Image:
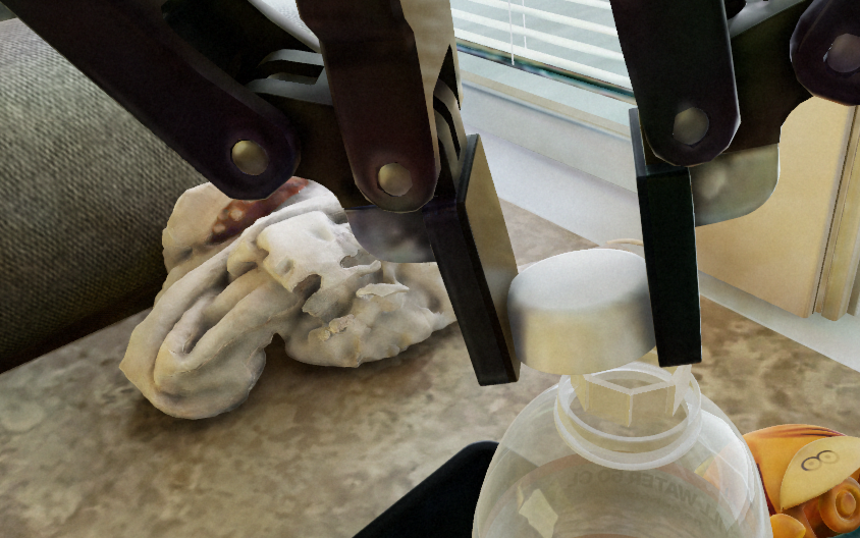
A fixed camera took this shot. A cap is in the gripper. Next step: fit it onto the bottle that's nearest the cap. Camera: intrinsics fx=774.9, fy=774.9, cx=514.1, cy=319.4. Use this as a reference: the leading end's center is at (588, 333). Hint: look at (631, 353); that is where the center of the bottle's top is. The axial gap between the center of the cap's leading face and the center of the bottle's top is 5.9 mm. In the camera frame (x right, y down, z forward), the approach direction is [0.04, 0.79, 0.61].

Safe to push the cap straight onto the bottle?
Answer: Not yet. Tilt the cap's top 10° to the right and 9° toward the viewer, pivoting on its leading end. Shift the cap 0.77 cm to the right and 0.21 cm away from the viewer. Then push it straight on.
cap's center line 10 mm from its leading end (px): (579, 282)
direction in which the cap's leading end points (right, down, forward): [0.19, 0.87, 0.45]
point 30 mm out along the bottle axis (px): (640, 206)
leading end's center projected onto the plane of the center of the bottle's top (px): (587, 359)
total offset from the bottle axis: 0.80 cm
